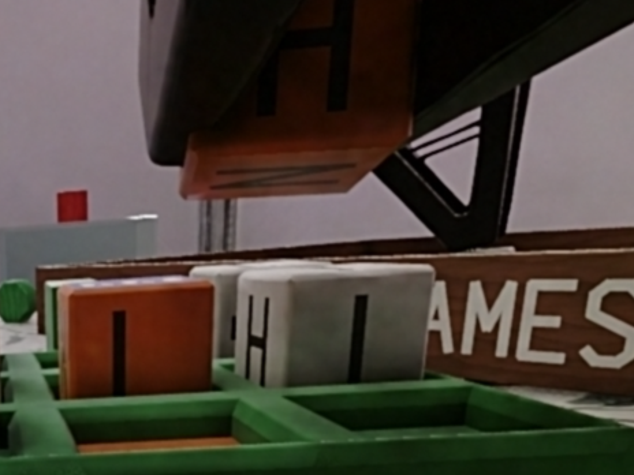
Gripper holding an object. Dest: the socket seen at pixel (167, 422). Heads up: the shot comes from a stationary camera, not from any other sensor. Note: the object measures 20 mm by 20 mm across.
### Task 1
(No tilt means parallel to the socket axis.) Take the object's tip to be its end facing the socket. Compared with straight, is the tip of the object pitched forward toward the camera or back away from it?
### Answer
The tip is pitched forward toward the camera.

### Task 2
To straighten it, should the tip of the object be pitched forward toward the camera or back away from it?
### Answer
The tip should be pitched back away from the camera.

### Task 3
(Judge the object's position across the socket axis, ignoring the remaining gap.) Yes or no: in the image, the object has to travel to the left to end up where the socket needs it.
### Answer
Yes

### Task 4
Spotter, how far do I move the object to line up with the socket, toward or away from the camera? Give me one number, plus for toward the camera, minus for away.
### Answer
+4.2 mm

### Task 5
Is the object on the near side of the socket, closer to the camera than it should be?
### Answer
No

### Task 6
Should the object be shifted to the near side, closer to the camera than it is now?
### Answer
Yes
